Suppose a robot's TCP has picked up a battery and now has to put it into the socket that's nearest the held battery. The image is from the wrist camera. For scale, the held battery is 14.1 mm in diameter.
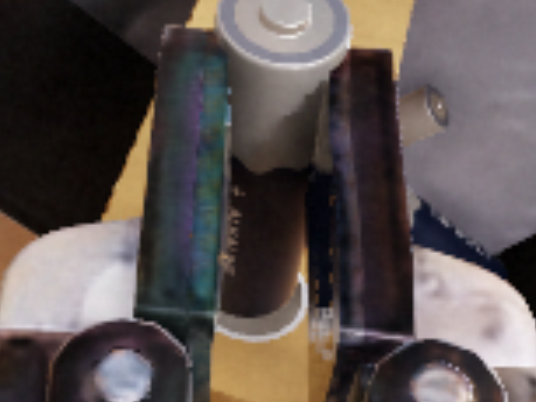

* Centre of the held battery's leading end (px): [246, 275]
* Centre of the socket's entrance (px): [245, 286]
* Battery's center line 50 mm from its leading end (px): [285, 10]
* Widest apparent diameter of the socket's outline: 118 px
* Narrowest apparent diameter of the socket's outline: 92 px
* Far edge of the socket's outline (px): [263, 245]
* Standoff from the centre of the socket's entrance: 2.4 mm
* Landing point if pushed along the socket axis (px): [242, 285]

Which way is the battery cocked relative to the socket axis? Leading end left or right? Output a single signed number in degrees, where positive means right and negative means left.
7.8

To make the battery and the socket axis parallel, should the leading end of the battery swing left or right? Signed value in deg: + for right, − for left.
-7.8

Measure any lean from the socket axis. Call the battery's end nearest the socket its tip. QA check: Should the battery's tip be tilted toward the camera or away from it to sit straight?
The tip should be tilted 7.3° toward the camera.

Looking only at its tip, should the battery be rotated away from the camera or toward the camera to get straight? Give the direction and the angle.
Toward the camera, 7.3°
